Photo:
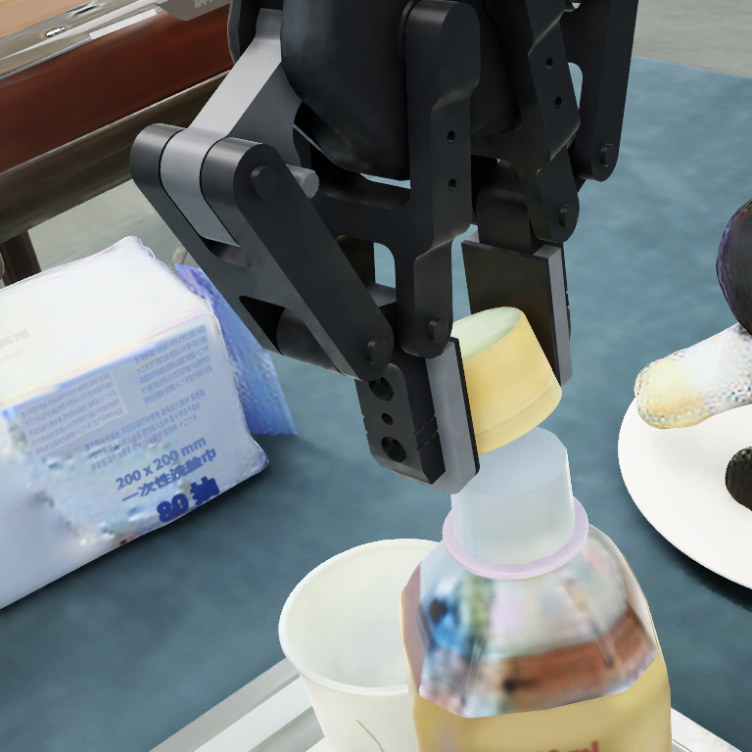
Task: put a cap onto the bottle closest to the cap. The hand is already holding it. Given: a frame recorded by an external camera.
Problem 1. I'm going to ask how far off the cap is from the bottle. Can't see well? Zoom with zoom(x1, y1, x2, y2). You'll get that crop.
zoom(370, 360, 610, 600)
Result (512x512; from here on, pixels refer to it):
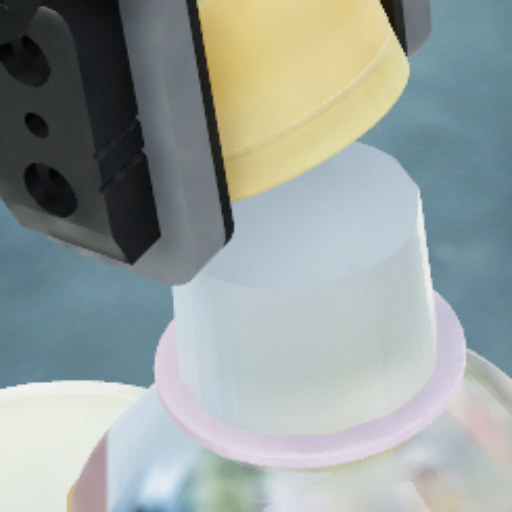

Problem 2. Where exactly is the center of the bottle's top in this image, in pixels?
(293, 210)

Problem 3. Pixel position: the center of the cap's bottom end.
(270, 130)

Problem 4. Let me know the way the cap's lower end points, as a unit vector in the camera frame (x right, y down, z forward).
[0.45, 0.85, 0.27]

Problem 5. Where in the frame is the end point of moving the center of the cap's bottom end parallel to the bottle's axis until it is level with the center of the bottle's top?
(279, 202)

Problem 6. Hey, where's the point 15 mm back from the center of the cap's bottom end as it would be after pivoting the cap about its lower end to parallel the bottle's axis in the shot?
(254, 10)

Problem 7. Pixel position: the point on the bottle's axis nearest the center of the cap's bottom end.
(284, 137)

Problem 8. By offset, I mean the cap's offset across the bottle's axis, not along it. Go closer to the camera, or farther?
Closer.

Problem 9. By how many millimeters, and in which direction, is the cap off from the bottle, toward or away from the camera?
1.7 mm away from the camera

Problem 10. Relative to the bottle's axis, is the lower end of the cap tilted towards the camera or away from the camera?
towards

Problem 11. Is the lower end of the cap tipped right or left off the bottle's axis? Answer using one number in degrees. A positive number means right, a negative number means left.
18.3

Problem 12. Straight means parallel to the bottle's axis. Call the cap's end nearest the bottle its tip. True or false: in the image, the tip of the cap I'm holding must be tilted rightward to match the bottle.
False
